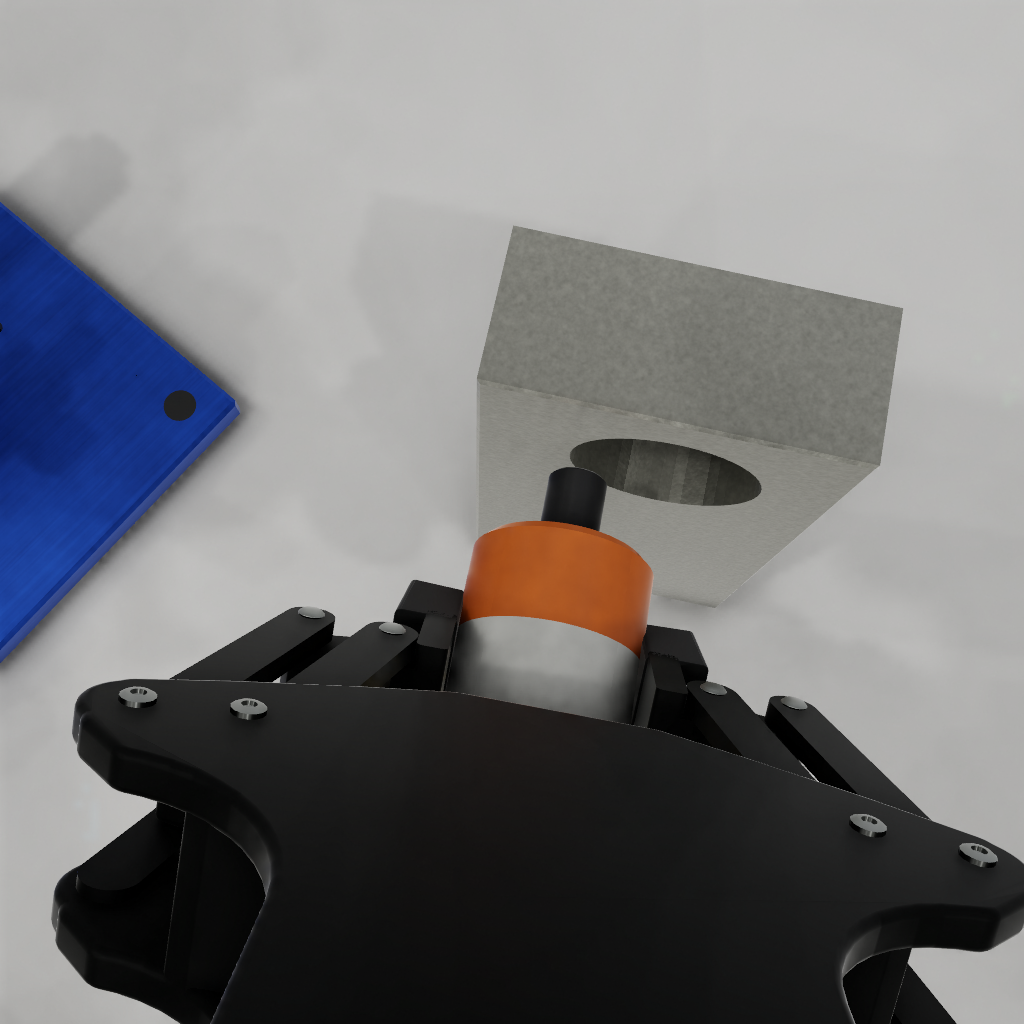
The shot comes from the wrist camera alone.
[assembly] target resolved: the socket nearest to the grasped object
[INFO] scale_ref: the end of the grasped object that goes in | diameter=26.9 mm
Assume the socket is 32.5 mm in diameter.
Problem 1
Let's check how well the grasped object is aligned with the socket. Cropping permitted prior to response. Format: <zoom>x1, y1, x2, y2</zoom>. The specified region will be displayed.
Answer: <zoom>260, 310, 850, 900</zoom>
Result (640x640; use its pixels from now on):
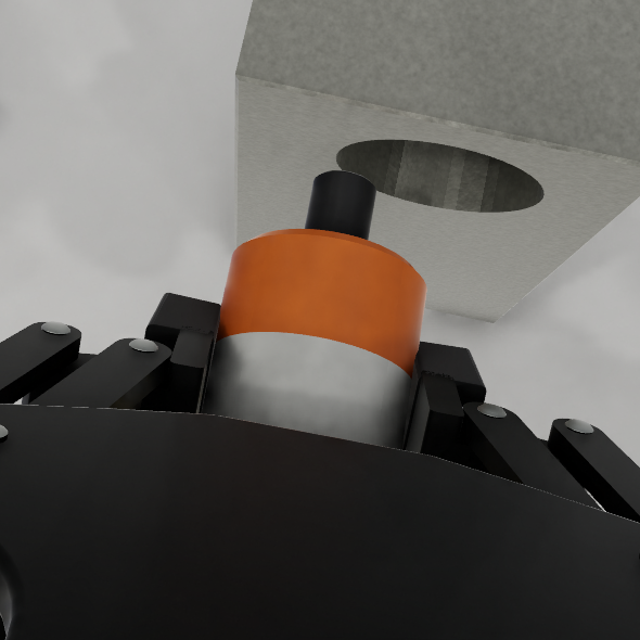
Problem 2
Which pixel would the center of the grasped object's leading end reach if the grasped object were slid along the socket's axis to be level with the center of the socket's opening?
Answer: x=358, y=123
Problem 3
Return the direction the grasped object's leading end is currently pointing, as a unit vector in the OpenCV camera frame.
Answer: [0.18, -0.89, 0.41]
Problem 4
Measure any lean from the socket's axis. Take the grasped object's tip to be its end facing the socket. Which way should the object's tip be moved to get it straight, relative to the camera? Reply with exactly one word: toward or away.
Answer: toward
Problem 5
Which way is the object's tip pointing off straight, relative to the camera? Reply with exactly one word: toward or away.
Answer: away
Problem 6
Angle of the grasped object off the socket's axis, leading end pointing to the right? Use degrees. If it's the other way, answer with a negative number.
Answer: -2
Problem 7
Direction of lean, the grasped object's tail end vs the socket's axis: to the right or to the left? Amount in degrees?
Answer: 2° right
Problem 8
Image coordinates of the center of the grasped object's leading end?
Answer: x=345, y=183
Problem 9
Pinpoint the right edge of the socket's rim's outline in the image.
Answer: x=542, y=198
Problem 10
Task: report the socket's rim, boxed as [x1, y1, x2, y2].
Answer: [335, 139, 543, 212]
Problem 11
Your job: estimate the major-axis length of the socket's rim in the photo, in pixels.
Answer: 211
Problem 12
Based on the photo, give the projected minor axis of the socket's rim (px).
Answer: 63
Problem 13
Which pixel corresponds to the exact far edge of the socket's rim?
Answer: x=429, y=206
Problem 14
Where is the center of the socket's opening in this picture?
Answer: x=438, y=178
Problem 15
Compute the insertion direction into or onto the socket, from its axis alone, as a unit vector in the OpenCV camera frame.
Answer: [0.21, -0.95, 0.24]
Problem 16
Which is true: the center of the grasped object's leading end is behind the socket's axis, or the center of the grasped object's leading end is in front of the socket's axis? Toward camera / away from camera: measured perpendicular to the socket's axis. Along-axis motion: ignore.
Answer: in front
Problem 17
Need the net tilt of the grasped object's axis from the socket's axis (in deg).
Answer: 10
